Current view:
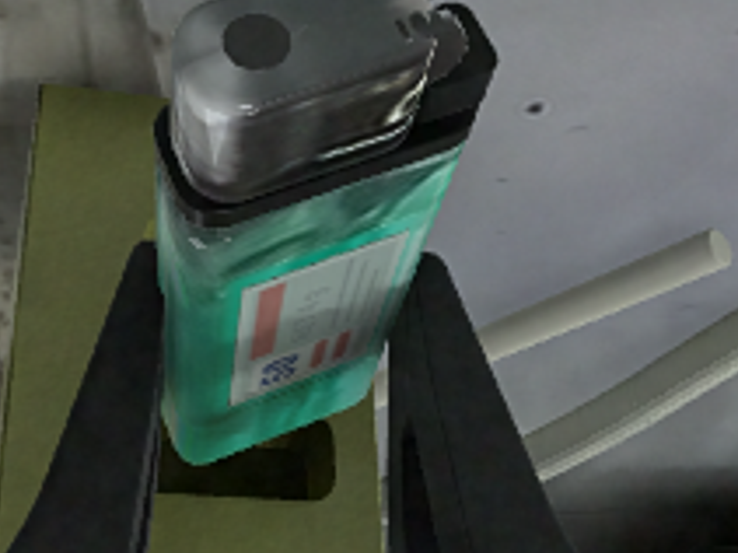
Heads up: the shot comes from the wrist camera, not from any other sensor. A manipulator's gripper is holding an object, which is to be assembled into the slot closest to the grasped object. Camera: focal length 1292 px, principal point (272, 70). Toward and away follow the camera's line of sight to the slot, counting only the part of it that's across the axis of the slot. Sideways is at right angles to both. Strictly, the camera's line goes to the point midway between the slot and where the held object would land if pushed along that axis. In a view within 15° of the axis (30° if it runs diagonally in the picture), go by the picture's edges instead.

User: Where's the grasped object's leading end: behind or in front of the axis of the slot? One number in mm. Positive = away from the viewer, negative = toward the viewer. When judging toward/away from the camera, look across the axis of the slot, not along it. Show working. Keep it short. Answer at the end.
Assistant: Leading end at (265, 395), slot at (236, 451)
Gap along the axis ≈ 15.1 mm
Pushed straight in, it lands at (239, 437)
Its miss has a component of 13.6 px away from the viewer
Scale that way ≈ 7.42 px/mm
Offset = 13.6 / 7.42 = 1.8 mm
Answer: 1.8
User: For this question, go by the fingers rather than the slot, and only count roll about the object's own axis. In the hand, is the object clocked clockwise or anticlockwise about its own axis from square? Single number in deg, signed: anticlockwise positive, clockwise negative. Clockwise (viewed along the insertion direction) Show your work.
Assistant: Across its leading end, its midline runs from (167, 433) to (358, 359)
Square in the fingers, that would run from (161, 391) to (367, 400)
So it's rolled about 24° anticlockwise
Answer: 24
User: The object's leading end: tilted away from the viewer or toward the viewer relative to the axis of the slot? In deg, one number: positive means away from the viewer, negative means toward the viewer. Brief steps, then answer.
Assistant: Leading end at (265, 395)
50 mm back along its center line: (300, 208)
If it were straight, that would be at (387, 195)
The difference has a component of 52.7 px toward the viewer
At about 9.47 px/mm, that's 52.7 / 9.47 = 5.6 mm
Its tail end leans asin(5.6 / 50) = 6° that way, so its leading end points away from the viewer
Answer: 6
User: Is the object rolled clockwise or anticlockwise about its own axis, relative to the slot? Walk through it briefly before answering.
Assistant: Across its leading end, its midline runs from (167, 433) to (358, 359)
Matched to the slot, that would run from (161, 394) to (367, 397)
So it's rolled about 22° anticlockwise
Answer: anticlockwise
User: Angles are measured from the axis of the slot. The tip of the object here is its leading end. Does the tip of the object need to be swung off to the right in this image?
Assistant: No.
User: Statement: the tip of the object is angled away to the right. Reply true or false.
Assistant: true
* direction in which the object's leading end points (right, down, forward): [-0.07, 0.54, 0.84]
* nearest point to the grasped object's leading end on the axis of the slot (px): (261, 410)
